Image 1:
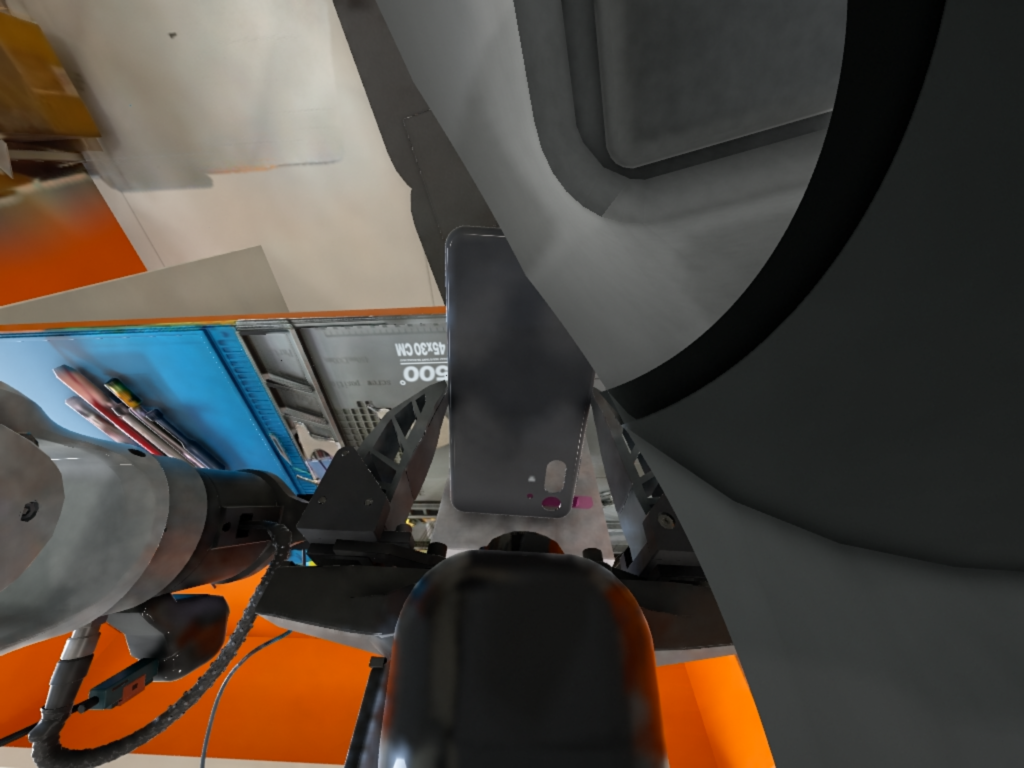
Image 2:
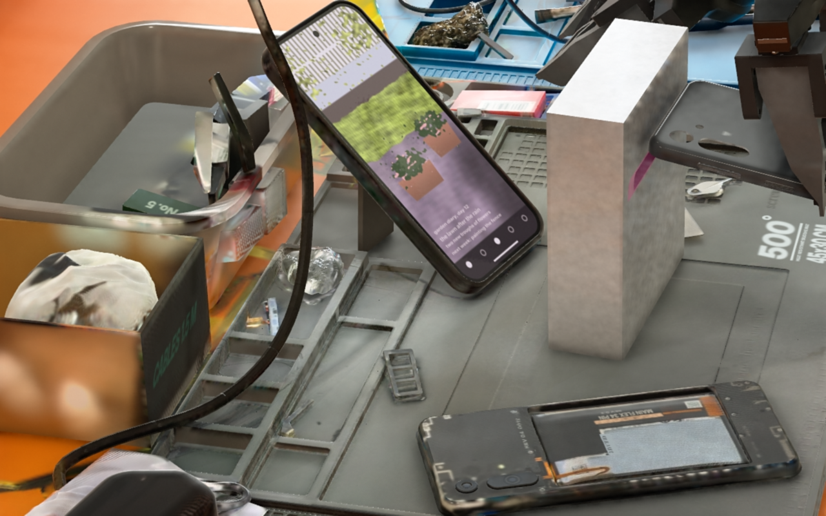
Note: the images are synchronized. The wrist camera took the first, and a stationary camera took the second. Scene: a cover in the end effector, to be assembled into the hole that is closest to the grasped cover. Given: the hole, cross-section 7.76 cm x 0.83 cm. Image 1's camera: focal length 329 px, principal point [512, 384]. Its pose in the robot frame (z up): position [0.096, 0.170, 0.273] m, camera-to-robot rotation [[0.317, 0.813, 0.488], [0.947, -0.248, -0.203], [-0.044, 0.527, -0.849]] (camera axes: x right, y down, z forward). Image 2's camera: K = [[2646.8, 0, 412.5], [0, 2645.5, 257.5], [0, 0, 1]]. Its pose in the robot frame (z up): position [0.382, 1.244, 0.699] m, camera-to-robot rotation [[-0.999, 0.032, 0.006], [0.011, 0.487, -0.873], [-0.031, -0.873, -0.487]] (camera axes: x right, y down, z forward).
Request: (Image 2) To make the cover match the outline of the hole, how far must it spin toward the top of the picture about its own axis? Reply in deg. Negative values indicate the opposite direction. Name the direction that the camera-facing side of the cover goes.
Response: 0
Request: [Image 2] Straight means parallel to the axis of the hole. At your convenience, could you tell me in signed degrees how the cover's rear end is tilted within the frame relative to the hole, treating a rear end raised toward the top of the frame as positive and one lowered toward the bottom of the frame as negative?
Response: -7°
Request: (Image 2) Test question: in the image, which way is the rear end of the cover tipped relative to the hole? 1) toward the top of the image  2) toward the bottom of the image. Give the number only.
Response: 2
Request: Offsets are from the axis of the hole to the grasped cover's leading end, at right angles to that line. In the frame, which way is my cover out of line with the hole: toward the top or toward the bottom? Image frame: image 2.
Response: top
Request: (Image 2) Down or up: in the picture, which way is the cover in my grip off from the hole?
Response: up
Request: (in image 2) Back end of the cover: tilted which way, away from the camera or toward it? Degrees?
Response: Away from the camera, 3°
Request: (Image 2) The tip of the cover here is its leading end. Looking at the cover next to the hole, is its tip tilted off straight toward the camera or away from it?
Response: Its tip is tilted off toward the camera.
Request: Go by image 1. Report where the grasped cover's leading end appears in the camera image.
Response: [510, 513]
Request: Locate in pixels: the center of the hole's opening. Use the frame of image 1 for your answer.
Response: [522, 498]
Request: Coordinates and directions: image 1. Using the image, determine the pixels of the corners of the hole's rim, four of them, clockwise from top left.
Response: [466, 490], [578, 497], [579, 507], [464, 499]
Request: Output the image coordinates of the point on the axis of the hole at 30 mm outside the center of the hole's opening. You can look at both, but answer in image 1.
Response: [525, 467]
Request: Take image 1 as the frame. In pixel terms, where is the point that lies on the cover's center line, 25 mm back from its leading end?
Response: [512, 482]
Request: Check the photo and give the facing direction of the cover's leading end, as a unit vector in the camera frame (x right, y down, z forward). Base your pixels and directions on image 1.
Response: [-0.06, 0.91, 0.41]
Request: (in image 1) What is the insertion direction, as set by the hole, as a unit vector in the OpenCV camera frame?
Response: [-0.05, 0.85, 0.53]
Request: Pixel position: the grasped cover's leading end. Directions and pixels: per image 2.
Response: [666, 114]
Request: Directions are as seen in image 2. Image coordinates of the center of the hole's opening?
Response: [657, 146]
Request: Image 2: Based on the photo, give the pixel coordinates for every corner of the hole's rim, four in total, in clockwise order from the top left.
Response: [679, 104], [679, 119], [633, 190], [634, 175]
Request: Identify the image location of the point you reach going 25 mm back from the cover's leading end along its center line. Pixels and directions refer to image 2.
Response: [716, 127]
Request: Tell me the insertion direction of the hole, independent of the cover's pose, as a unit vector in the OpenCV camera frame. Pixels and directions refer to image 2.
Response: [-0.93, -0.15, 0.32]
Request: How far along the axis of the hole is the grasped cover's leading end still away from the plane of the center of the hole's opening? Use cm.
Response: 0.24 cm
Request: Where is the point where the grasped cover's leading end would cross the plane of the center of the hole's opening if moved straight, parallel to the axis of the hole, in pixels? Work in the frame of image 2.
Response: [661, 113]
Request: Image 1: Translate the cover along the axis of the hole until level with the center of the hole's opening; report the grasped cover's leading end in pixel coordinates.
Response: [510, 515]
